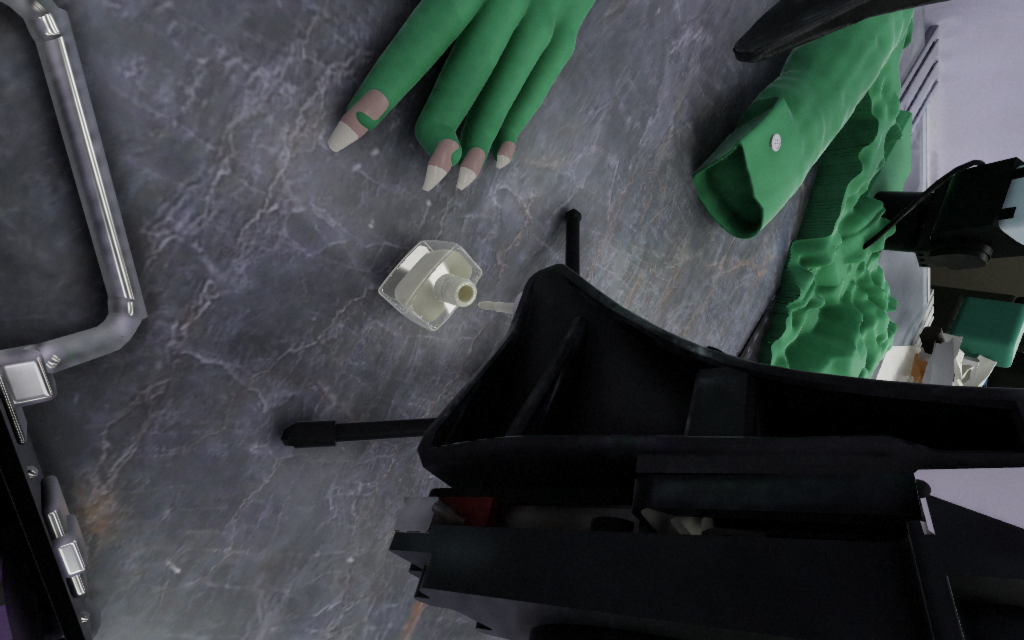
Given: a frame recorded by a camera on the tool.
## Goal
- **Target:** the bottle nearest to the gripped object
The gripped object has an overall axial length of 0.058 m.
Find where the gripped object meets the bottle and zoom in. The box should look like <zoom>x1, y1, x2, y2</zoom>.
<zoom>450, 250, 550, 350</zoom>
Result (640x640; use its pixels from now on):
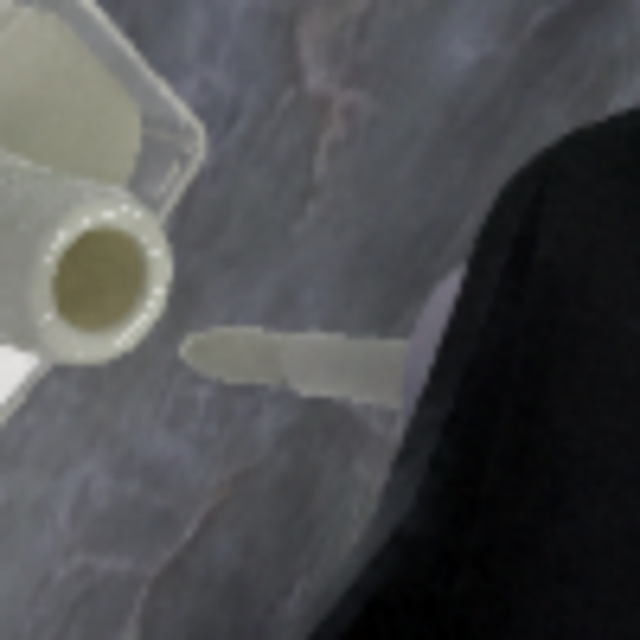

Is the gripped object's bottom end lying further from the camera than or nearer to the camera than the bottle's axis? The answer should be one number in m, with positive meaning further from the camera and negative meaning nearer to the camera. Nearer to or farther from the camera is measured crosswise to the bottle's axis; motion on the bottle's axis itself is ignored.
0.0028

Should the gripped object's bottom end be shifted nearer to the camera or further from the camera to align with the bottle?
nearer

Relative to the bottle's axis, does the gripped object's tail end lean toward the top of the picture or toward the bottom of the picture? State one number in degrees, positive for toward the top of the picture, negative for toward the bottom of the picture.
6

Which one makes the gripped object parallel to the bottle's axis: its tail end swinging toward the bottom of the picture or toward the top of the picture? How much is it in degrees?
down, 6°

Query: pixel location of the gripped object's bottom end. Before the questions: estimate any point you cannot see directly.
(196, 349)

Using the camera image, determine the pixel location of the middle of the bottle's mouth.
(101, 280)

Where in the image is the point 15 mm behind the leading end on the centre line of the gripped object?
(358, 369)

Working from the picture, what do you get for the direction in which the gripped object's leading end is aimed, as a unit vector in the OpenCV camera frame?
[-0.67, -0.10, 0.73]

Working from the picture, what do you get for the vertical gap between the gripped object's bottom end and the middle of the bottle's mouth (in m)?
0.0074 m

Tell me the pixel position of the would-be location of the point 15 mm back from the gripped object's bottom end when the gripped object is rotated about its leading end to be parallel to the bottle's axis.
(350, 396)

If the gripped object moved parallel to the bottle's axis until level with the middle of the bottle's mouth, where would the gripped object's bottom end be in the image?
(125, 327)
